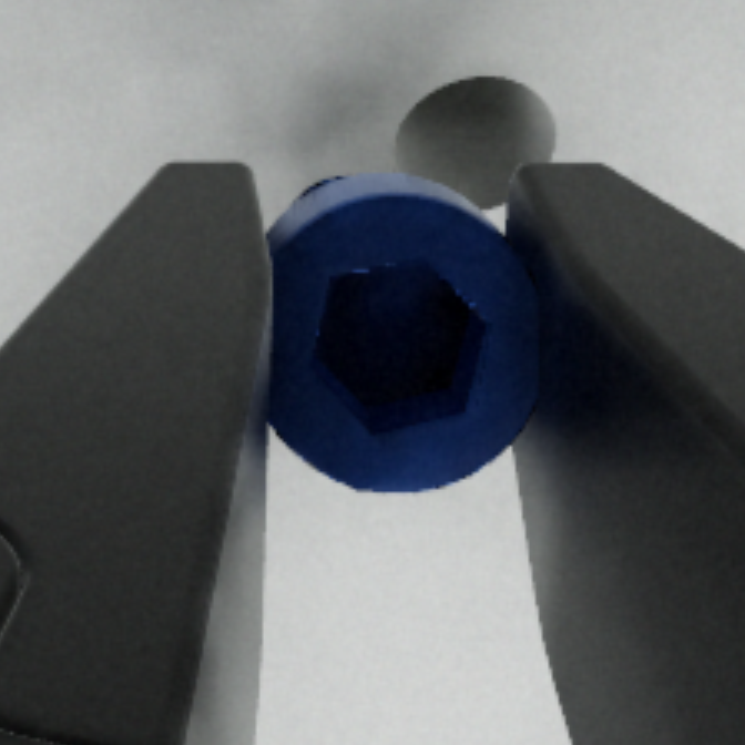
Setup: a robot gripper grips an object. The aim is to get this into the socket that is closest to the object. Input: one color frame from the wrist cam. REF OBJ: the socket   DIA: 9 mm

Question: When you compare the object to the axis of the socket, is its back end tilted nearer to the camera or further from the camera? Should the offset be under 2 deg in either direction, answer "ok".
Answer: nearer
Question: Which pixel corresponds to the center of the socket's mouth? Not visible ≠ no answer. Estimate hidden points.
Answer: (475, 147)
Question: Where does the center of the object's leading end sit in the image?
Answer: (350, 249)
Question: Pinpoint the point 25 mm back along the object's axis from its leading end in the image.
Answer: (389, 328)
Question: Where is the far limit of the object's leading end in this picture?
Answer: (378, 321)
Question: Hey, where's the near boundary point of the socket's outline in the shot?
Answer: (454, 84)
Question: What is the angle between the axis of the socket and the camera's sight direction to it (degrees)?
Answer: 38 deg
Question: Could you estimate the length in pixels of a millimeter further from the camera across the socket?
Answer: 14.4
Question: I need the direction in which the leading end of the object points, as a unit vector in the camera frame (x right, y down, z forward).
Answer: [0.04, 0.01, 1.00]
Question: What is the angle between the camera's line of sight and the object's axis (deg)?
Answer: 9 deg
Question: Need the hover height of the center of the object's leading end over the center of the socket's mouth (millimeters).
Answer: 5.5 mm
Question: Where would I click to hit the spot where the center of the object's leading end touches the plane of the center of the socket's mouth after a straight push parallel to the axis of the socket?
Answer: (331, 189)
